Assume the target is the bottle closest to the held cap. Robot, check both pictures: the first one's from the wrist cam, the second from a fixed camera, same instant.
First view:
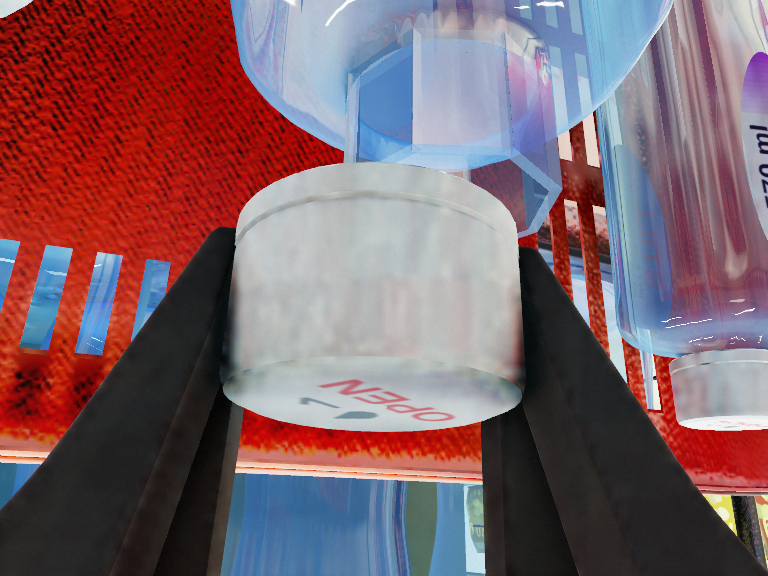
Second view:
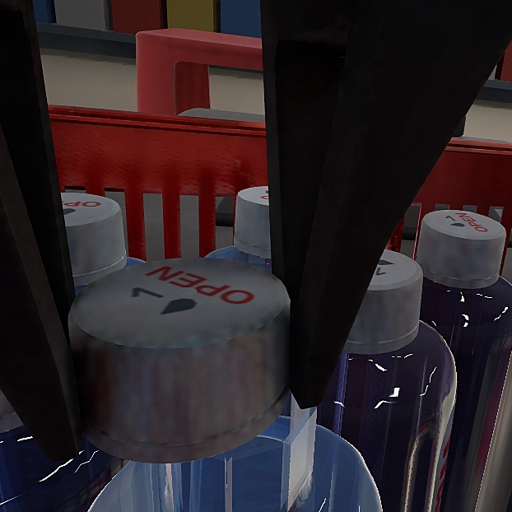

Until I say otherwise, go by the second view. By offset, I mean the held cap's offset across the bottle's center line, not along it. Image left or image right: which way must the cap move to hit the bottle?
Image right
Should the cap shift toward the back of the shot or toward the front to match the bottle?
Toward the back
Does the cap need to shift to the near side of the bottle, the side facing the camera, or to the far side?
far
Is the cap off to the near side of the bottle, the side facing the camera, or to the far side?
near
